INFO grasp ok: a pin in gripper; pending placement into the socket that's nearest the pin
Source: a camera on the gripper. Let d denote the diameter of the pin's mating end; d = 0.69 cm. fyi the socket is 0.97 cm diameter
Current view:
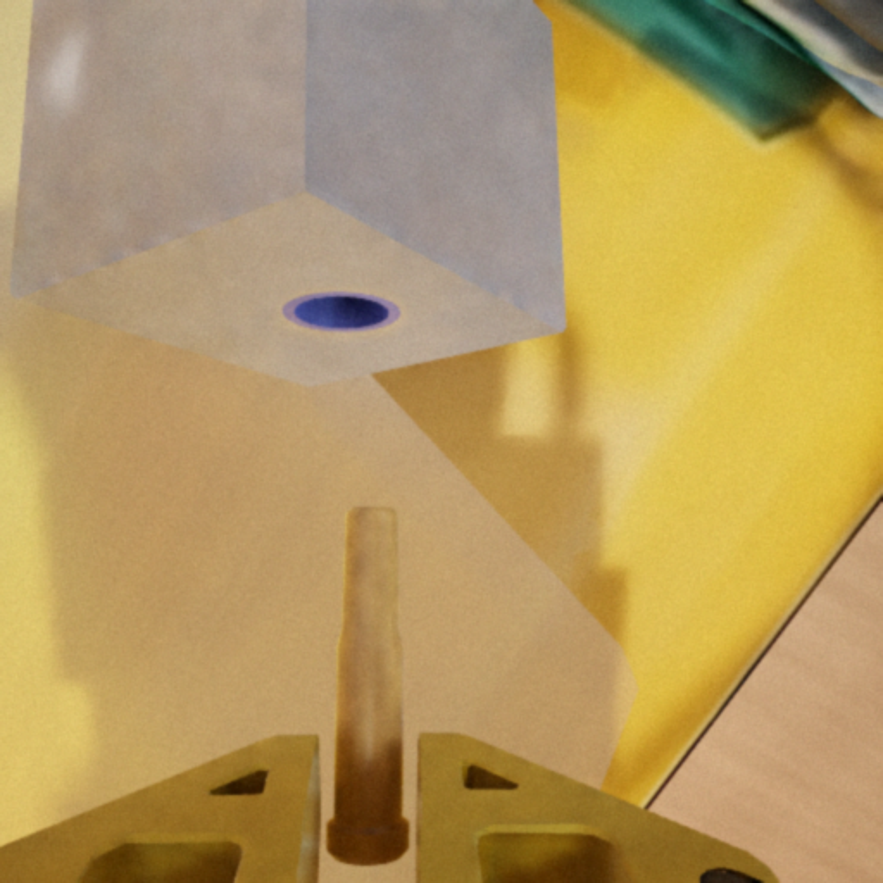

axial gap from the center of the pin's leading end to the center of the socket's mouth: 19.3 mm
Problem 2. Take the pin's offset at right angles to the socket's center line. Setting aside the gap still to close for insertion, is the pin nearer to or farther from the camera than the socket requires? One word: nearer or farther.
farther
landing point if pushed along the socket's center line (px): (371, 333)
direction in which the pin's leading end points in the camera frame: [0.00, -0.99, 0.12]
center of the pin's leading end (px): (372, 507)
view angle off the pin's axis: 87.2 deg
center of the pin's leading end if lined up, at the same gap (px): (341, 499)
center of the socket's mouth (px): (341, 313)
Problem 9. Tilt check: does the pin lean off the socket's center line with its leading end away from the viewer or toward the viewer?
toward
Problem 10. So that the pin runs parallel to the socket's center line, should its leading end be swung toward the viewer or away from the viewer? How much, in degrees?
away, 4.8 deg
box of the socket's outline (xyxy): [294, 296, 389, 328]
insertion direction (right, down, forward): [-0.02, -0.98, 0.20]
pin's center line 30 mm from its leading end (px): (368, 802)
